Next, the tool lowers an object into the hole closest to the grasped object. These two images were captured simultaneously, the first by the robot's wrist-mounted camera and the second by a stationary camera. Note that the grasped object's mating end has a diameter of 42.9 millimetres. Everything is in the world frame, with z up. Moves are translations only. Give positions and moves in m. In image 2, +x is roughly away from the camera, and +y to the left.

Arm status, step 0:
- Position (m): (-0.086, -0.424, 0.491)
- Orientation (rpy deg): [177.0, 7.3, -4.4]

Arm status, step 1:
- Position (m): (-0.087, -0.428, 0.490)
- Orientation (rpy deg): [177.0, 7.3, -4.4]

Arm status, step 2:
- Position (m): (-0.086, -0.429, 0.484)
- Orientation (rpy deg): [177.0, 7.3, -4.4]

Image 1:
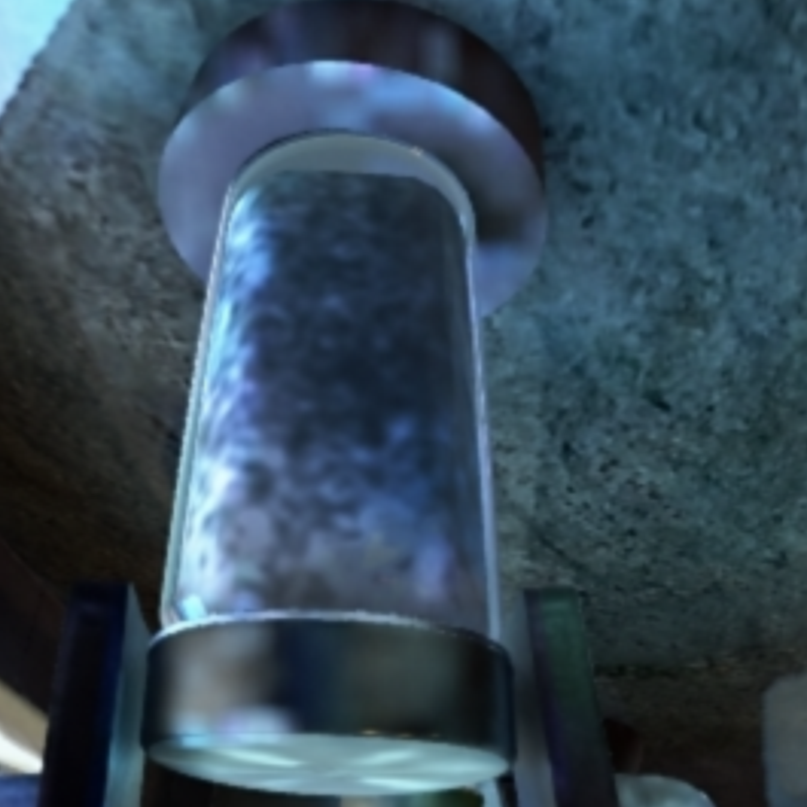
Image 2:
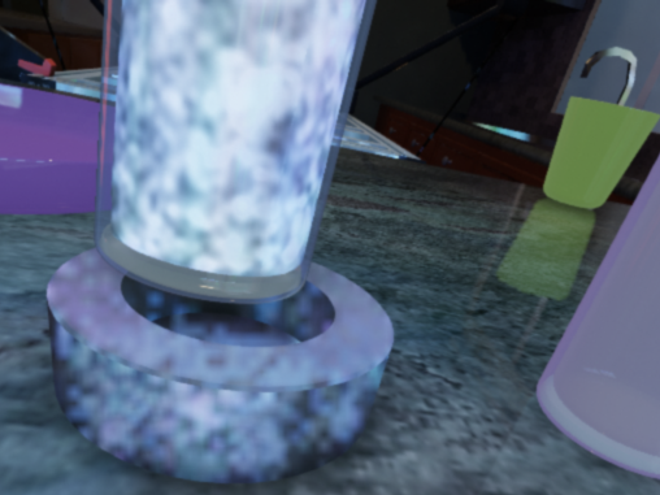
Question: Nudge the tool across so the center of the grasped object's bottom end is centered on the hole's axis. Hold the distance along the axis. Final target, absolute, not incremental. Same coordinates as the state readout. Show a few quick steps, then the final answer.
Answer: Now at (-0.086, -0.429, 0.484)
Move by (-0.001, -0.007, 0.000)
x: -0.086 - 0.001 = -0.087
y: -0.429 - 0.007 = -0.436
z: 0.484 + 0.000 = 0.484
So: (-0.087, -0.436, 0.484)

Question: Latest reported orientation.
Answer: [177.0, 7.3, -4.4]

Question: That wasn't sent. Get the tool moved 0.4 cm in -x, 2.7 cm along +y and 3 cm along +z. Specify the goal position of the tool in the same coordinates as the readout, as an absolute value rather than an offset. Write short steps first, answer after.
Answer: Now at (-0.086, -0.429, 0.484)
Move by (-0.004, 0.027, 0.030)
x: -0.086 - 0.004 = -0.090
y: -0.429 + 0.027 = -0.402
z: 0.484 + 0.030 = 0.514
So: (-0.090, -0.402, 0.514)
